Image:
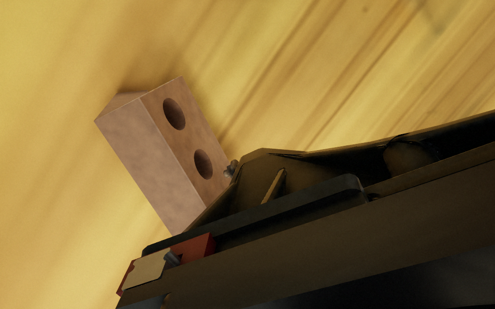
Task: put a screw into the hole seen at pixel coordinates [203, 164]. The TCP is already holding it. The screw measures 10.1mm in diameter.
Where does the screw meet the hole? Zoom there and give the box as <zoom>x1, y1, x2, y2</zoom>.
<zoom>140, 120, 250, 230</zoom>
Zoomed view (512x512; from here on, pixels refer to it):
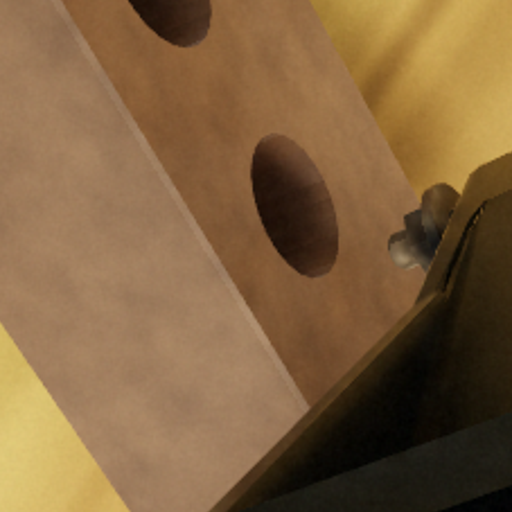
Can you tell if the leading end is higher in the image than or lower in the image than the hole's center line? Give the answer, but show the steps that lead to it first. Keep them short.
Leading end at (396, 253), hole at (296, 205)
Gap along the axis ≈ 6.1 mm
Pushed straight in, it lands at (348, 269)
Its miss has a component of 78.3 px toward the bottom of the picture
Scale that way ≈ 9.42 px/mm
Offset = 78.3 / 9.42 = 8.3 mm
=> Lower
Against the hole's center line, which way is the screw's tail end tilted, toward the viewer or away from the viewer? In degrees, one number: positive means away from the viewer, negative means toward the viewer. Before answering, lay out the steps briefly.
If it were straight, the screw would be seen about 65° from end-on
It's seen about 63° from end-on
Its tail end leans 65 - 63 = 2° toward the viewer, so its leading end points away from the viewer
=> -2
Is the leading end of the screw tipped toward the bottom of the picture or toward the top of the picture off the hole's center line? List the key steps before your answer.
Leading end at (396, 253)
10 mm back along its center line: (476, 220)
If it were straight, that would be at (478, 224)
The difference has a component of 4.4 px toward the top of the picture
At about 9.6 px/mm, that's 4.4 / 9.6 = 0.5 mm
Its tail end leans asin(0.5 / 10) = 3° that way, so its leading end points toward the bottom of the picture
=> Down
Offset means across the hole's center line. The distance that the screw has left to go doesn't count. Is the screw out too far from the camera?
Yes
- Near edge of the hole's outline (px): (259, 216)
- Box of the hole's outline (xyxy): [250, 133, 338, 278]
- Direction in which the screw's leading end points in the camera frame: [-0.86, 0.36, 0.36]
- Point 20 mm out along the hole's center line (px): (464, 142)
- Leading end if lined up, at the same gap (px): (345, 186)
